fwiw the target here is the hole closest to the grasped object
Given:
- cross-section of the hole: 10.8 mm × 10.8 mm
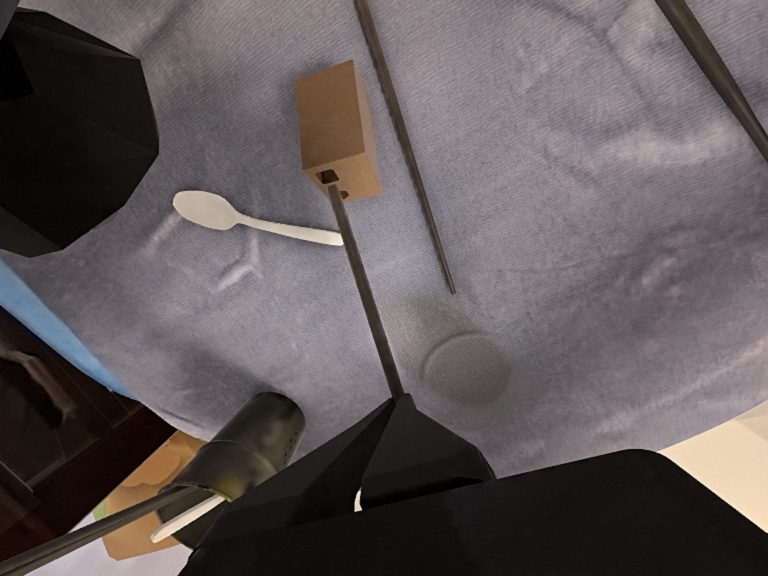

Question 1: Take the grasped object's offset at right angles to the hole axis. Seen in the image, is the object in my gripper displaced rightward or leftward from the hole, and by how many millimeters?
Rightward, 1.9 mm
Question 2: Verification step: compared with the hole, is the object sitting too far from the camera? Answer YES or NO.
NO
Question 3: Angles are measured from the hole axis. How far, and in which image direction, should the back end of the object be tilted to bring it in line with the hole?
10° to the left
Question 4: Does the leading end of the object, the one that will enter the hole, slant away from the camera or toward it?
away
